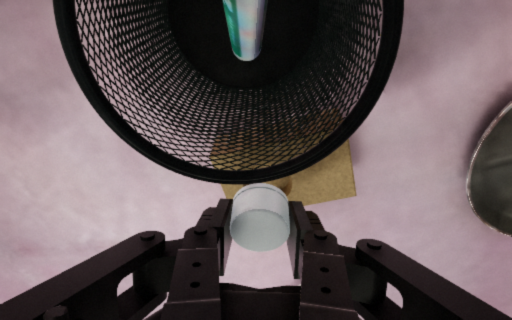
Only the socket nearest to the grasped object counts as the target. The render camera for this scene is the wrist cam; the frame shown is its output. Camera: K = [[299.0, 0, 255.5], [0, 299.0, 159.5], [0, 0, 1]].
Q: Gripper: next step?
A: Tilt the grasped object's tail end 2 degrees toward the camera, pivoting on its leading end. Move the grasped object 4 mm right and 6 mm away from the camera. Then slide it straight in.
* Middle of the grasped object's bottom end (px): (260, 205)
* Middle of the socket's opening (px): (267, 184)
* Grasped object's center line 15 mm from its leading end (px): (259, 225)
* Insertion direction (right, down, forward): [0.03, -0.51, 0.86]
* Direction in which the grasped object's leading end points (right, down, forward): [0.03, -0.55, 0.84]
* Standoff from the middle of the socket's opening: 27 mm
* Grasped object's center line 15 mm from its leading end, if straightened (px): (259, 224)
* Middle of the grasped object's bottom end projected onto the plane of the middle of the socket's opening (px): (261, 176)
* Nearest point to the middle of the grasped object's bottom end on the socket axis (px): (267, 213)
